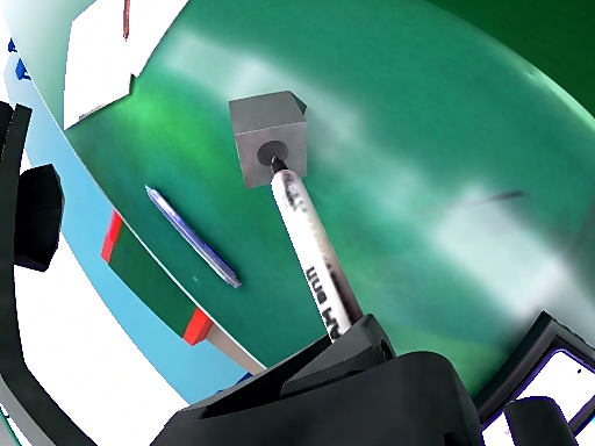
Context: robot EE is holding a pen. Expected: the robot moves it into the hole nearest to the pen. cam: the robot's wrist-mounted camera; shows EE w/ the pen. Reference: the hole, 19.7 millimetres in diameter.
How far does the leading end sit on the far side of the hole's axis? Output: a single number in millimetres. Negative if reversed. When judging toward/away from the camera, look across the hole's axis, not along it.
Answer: -2.6
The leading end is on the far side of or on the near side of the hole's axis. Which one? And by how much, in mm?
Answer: near side, 2.6 mm
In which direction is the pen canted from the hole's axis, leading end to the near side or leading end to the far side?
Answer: near side
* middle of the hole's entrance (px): (273, 153)
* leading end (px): (274, 157)
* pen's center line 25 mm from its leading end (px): (288, 188)
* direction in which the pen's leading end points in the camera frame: [-0.33, -0.79, 0.51]
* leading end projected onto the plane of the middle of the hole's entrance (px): (272, 150)
